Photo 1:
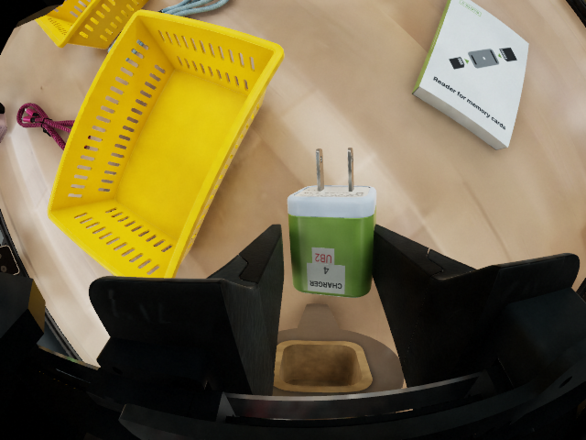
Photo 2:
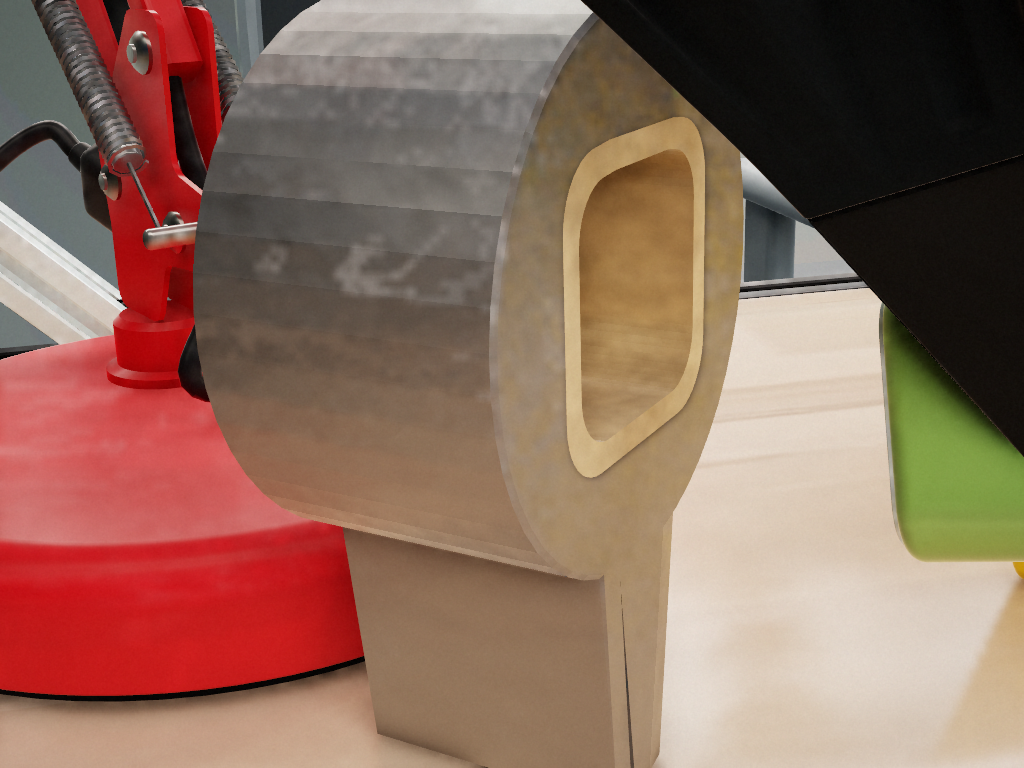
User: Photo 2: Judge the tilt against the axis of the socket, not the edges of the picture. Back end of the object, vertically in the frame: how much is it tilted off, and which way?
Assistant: 12°, up
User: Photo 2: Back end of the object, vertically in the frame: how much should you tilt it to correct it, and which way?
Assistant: 12°, down
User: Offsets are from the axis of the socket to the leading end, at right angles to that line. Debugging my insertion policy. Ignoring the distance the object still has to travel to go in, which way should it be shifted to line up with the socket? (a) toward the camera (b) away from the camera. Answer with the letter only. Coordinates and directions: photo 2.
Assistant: b
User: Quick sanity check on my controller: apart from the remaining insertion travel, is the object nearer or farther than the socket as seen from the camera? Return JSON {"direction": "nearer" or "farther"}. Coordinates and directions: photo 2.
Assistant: {"direction": "nearer"}
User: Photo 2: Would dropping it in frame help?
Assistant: No
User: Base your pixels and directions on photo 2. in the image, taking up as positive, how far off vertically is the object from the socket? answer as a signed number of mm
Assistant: -11 mm
